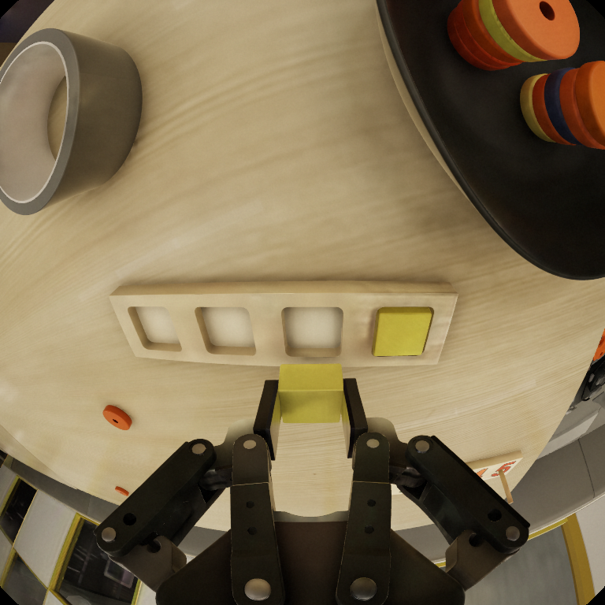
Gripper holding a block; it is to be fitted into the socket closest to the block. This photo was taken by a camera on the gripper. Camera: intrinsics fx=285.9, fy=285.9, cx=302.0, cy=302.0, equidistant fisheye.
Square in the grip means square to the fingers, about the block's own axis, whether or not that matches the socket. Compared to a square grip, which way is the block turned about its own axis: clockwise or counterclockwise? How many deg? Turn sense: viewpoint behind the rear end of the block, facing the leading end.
Clockwise, 1.1°

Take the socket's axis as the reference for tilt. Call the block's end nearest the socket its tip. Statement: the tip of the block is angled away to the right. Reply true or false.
false

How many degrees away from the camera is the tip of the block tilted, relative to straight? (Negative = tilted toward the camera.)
-3.2°

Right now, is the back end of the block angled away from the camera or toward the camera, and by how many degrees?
Away from the camera, 3.2 degrees

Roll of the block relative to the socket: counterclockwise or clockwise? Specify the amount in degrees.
Clockwise, 1.5°

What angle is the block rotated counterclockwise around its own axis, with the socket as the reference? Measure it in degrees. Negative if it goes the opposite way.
-1.5

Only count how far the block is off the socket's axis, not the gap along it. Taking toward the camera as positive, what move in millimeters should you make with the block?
14.5 mm

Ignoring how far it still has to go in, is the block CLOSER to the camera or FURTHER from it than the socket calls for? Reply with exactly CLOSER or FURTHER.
FURTHER

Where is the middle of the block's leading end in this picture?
(310, 381)

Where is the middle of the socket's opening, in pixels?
(312, 333)

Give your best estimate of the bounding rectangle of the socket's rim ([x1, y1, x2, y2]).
[280, 306, 343, 357]

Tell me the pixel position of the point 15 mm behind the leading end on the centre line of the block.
(311, 404)

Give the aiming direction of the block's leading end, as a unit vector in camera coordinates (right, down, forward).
[0.01, -0.59, 0.81]

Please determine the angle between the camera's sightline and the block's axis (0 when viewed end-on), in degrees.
51.7°

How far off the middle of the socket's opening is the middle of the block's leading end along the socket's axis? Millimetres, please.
23.2 mm

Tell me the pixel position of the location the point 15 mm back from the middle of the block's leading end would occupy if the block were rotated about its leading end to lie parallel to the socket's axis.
(309, 403)

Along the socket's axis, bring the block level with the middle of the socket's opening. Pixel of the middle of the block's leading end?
(312, 352)
